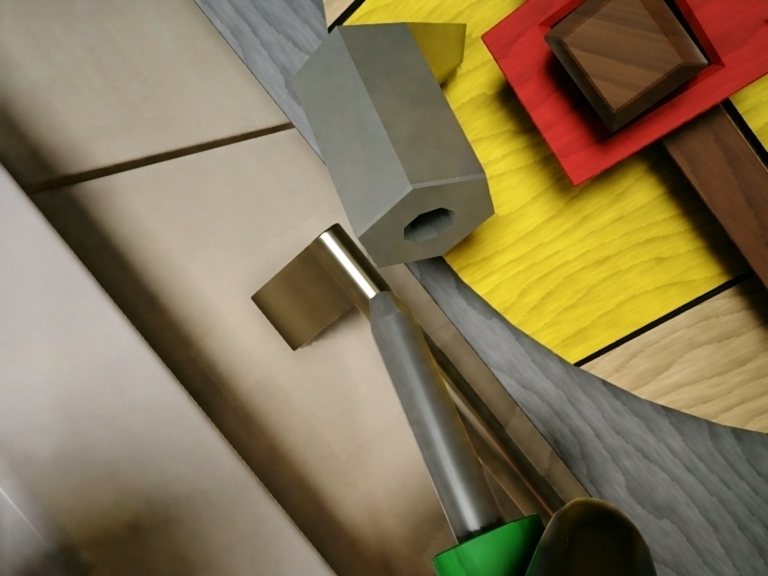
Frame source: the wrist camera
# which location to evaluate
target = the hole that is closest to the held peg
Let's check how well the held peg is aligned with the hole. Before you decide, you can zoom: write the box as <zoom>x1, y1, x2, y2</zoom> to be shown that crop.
<zoom>180, 90, 550, 460</zoom>
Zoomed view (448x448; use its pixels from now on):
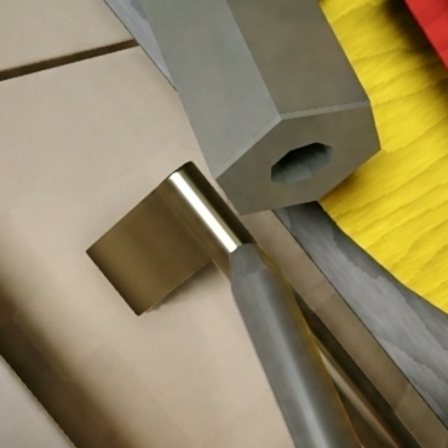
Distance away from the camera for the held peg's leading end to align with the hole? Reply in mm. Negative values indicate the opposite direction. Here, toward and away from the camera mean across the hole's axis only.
-12
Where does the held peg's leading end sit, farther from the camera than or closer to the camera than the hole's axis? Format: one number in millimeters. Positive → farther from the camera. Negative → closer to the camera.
12
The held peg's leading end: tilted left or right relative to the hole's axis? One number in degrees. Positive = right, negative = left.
-1
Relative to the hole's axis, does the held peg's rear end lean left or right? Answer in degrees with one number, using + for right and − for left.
1
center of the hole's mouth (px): (301, 164)
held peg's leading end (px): (242, 249)
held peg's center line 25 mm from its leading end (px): (318, 428)
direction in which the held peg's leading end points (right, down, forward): [-0.36, -0.84, 0.41]
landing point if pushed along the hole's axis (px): (237, 237)
